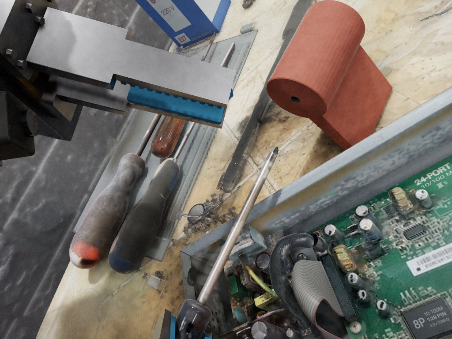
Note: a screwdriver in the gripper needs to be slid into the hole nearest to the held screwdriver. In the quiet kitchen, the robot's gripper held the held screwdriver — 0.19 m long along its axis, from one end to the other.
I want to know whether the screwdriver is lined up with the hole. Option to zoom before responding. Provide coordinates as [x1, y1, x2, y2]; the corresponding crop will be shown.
[230, 60, 370, 200]
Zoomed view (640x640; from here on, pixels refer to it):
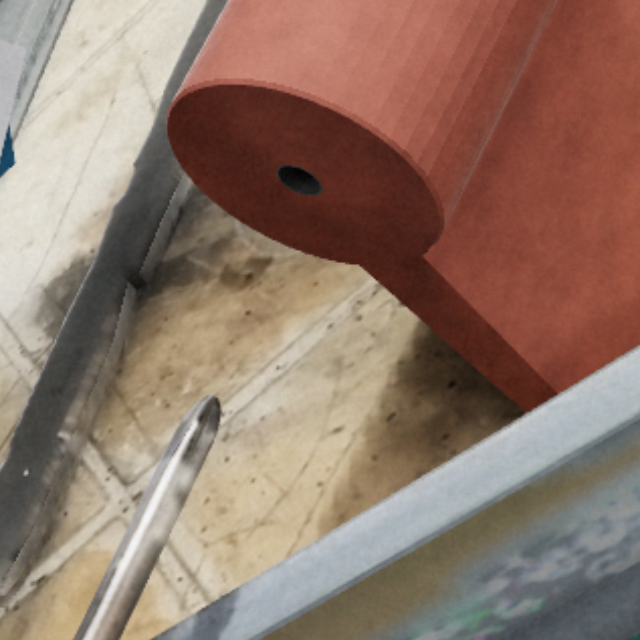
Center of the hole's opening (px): [299, 180]
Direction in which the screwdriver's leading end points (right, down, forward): [0.45, -0.85, 0.27]
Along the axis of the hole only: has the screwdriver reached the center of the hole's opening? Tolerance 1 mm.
No
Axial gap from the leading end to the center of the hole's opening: 33.0 mm
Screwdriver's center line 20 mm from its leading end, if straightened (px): [146, 527]
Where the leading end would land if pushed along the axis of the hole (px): [320, 190]
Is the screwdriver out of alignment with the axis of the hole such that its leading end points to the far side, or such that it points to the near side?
Far side
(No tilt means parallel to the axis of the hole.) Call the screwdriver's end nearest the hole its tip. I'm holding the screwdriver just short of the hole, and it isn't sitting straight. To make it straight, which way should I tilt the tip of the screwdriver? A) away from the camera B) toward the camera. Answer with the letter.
B
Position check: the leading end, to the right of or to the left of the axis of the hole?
Right
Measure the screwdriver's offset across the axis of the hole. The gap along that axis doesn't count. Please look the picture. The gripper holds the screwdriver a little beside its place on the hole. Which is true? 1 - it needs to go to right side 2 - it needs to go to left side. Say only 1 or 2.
2
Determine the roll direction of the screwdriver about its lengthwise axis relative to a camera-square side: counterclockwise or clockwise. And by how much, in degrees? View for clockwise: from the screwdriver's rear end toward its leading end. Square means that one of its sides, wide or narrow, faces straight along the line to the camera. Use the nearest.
32 degrees clockwise
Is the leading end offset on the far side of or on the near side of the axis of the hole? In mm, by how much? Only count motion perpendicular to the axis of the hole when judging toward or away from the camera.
0.2 mm to the near side
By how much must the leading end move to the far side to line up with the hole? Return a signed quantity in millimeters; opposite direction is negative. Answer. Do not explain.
0.2
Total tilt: 3 degrees
